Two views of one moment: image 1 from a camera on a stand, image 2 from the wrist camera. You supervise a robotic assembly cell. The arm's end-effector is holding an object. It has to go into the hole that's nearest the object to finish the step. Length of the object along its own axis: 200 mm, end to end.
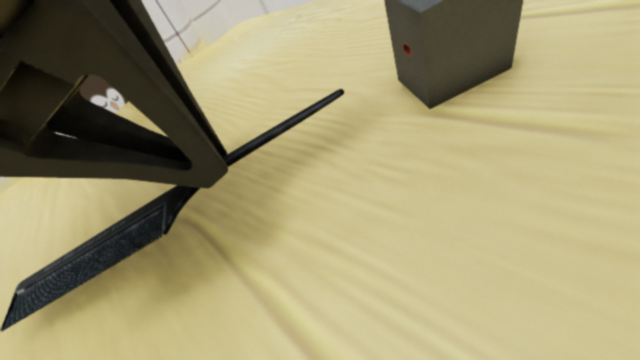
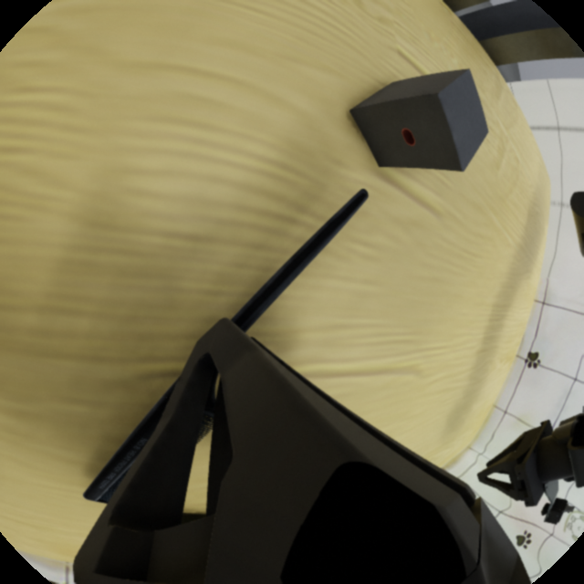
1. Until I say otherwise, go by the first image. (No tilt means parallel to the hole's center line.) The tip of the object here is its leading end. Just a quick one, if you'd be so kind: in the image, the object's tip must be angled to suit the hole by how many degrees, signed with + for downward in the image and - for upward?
+3°
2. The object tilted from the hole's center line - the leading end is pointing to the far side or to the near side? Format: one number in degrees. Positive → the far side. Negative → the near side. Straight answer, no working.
-1
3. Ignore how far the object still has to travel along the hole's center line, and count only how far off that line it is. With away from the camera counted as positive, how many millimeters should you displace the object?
3.4 mm
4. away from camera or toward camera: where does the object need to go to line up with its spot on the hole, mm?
away from camera, 3.4 mm
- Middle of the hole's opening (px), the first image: [407, 49]
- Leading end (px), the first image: [343, 90]
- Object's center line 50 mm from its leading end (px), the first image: [252, 144]
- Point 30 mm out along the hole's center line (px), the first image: [348, 80]
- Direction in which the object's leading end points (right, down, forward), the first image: [0.87, -0.49, -0.11]
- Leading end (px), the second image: [366, 191]
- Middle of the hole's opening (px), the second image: [408, 137]
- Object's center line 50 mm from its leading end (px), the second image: [267, 293]
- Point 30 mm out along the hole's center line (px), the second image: [369, 174]
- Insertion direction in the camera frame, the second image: [0.67, -0.73, 0.11]
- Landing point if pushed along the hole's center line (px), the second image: [411, 146]
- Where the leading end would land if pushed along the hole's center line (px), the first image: [412, 54]
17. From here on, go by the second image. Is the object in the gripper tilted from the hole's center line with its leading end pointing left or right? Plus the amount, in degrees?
Right, 1 deg
